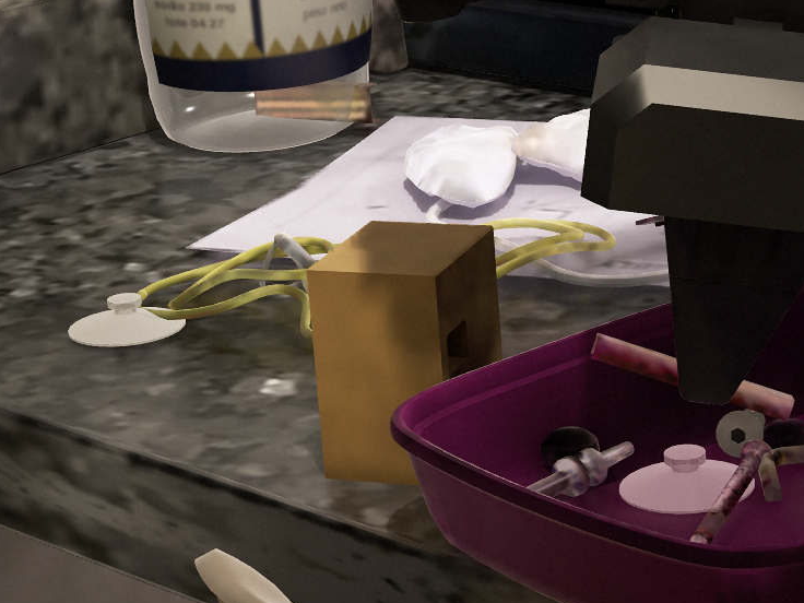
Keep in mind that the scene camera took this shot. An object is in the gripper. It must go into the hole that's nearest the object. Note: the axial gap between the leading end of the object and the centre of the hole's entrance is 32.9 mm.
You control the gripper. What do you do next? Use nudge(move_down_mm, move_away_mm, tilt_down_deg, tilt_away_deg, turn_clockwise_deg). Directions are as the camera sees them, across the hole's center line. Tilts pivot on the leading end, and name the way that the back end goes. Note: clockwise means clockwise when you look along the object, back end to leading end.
nudge(2.1, 0.2, -15, -22, -14)
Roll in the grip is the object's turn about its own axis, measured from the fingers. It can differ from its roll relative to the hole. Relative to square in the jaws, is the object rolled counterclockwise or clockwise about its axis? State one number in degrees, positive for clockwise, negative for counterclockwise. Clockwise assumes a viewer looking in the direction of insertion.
14.2
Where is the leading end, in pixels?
(594, 345)
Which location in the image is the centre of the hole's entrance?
(457, 346)
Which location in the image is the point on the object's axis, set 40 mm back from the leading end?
(764, 400)
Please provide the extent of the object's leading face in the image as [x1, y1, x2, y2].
[590, 332, 598, 358]
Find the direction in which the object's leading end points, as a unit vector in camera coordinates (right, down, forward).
[-0.95, -0.31, 0.00]
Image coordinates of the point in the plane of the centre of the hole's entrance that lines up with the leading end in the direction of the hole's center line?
(457, 337)
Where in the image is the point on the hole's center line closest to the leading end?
(594, 354)
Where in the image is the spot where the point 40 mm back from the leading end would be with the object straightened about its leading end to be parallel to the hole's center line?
(767, 354)
